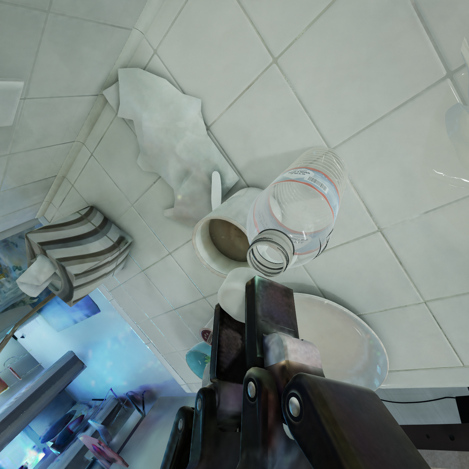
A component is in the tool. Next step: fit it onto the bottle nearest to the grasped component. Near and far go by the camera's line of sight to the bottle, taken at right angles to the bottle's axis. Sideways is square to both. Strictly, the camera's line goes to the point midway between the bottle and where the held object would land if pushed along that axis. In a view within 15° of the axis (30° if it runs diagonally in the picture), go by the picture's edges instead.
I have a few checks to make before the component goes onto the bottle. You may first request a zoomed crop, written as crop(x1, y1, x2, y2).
crop(220, 200, 350, 330)
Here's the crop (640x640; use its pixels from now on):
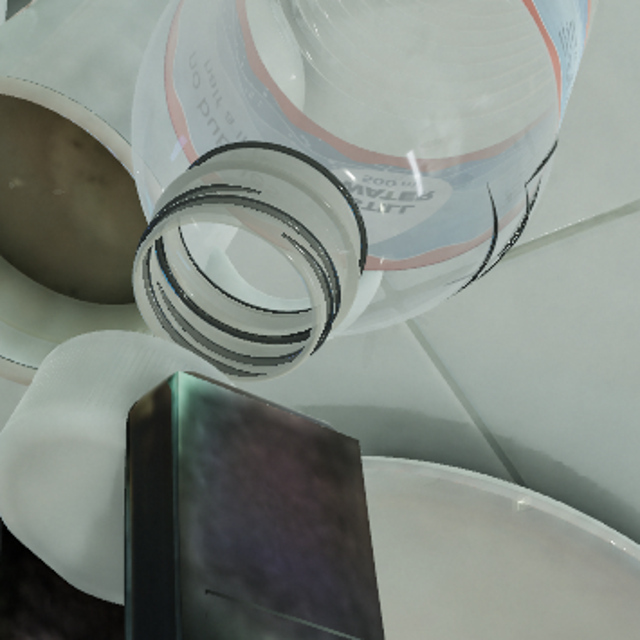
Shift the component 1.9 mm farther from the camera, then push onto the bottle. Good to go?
Not yet. Tilt the component's rear end 3 degrees left, pivoting on its leading end. Then make that move, and slide it straight on.
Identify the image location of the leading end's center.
[148, 429]
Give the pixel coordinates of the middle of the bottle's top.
[222, 302]
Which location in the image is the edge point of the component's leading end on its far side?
[105, 497]
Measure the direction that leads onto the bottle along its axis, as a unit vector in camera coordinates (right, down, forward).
[0.43, -0.46, 0.78]
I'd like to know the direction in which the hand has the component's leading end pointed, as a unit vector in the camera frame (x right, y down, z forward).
[0.39, -0.51, 0.77]
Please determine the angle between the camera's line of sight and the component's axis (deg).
48 degrees
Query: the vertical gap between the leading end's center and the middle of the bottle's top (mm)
26.1 mm
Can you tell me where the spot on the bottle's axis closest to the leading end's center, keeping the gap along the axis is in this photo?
[138, 438]
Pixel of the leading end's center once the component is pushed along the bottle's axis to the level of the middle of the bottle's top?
[232, 294]
